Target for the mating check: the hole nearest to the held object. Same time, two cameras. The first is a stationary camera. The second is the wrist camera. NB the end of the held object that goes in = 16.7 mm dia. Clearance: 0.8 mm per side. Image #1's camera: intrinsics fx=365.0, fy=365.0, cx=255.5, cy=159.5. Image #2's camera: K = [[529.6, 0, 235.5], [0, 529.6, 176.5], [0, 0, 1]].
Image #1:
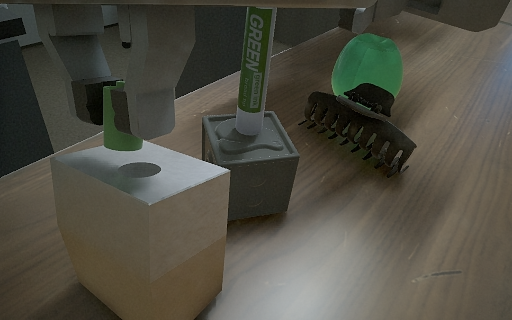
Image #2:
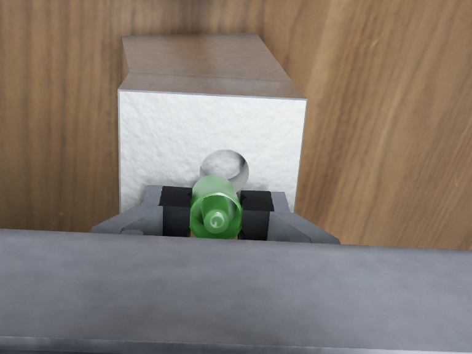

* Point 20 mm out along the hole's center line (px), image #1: (138, 125)
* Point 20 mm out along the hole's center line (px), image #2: (227, 193)
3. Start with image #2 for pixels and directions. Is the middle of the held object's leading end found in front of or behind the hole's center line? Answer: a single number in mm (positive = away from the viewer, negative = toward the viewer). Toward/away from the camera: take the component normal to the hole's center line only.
4.2
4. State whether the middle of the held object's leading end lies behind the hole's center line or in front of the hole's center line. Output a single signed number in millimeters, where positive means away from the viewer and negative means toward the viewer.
4.2
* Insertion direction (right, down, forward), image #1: [-0.08, 0.94, 0.34]
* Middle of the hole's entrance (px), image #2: (224, 172)
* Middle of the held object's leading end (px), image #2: (213, 195)
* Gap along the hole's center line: 10.6 mm
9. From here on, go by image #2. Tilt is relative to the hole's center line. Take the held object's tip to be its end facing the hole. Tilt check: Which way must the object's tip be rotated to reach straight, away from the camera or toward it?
The tip must be rotated 6° toward the camera.
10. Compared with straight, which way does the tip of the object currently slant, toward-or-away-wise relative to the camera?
Away from the camera
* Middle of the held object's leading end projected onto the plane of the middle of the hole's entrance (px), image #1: (124, 169)
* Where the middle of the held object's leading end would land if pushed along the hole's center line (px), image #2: (212, 184)
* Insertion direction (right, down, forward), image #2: [-0.07, -0.36, 0.93]
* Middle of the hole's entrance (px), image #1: (139, 169)
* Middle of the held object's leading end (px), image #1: (123, 146)
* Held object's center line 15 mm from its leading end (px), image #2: (214, 209)
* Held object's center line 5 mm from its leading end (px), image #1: (123, 135)
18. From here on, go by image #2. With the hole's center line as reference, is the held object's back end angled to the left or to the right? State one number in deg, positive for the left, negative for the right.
-1
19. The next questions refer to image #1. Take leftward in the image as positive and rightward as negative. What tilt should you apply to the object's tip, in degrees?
-5°
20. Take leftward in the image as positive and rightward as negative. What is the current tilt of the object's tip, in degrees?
5°
